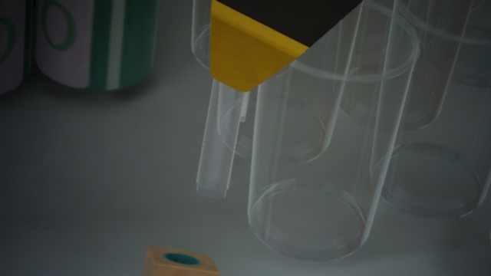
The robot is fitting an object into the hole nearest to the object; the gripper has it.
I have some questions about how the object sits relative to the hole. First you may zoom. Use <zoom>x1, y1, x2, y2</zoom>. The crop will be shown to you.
<zoom>100, 26, 350, 276</zoom>
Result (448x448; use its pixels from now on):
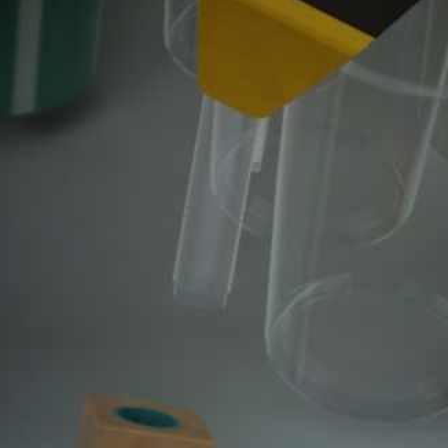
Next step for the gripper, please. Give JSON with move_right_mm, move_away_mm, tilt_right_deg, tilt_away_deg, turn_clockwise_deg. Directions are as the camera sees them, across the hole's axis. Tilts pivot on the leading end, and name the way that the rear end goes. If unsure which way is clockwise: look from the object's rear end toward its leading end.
{"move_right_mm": -5.6, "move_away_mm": 2.5, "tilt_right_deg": 2, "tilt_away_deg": 4, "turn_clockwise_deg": 0}
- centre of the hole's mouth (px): (147, 417)
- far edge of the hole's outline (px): (148, 409)
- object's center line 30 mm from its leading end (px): (223, 157)
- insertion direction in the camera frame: [-0.20, 0.96, 0.18]
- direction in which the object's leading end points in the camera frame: [-0.17, 0.96, 0.24]
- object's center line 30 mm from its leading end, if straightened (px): (228, 156)
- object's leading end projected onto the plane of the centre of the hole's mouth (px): (173, 425)
